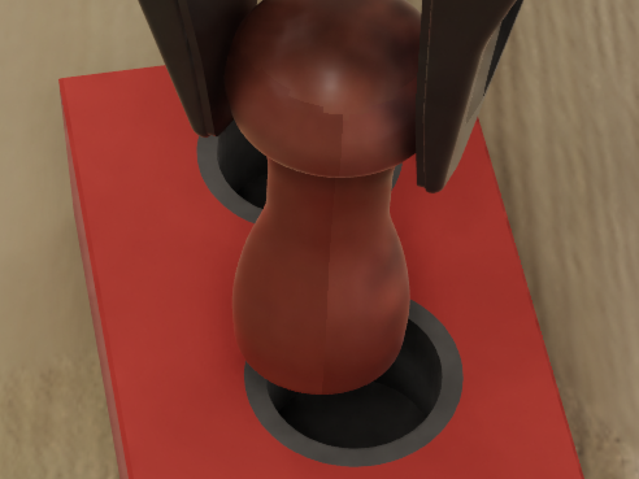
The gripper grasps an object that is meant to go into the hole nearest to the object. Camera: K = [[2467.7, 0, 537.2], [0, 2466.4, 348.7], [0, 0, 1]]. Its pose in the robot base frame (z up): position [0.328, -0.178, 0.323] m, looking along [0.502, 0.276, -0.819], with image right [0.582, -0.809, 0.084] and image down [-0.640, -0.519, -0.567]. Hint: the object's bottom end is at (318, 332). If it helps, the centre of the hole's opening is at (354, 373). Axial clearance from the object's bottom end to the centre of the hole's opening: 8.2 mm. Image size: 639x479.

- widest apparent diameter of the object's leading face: 171 px
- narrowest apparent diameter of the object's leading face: 128 px
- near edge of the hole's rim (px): (352, 448)
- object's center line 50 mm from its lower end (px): (337, 67)
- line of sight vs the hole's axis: 34°
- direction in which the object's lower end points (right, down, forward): [-0.11, 0.65, 0.75]
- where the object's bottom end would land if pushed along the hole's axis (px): (318, 365)
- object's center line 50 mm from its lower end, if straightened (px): (323, 97)

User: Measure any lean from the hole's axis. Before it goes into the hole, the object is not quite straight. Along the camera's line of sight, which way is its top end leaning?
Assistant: Away from the camera

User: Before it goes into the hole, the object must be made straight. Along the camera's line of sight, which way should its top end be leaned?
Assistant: Toward the camera

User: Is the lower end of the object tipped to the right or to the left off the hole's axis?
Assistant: left

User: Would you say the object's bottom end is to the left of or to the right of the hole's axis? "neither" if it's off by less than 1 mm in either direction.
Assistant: left

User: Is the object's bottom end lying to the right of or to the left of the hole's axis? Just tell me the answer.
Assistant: left

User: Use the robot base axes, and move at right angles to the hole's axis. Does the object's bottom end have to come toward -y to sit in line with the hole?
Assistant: yes

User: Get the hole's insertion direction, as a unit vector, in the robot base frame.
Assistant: [0.00, 0.00, -1.00]

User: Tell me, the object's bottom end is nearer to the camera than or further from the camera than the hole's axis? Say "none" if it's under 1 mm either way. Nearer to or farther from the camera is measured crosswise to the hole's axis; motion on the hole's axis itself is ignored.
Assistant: further

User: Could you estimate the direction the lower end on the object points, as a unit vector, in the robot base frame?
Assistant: [-0.10, -0.04, -0.99]

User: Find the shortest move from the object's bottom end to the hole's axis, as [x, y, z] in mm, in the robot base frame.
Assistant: [2.0, -4.8, 0.0]
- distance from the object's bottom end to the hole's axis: 0.52 cm
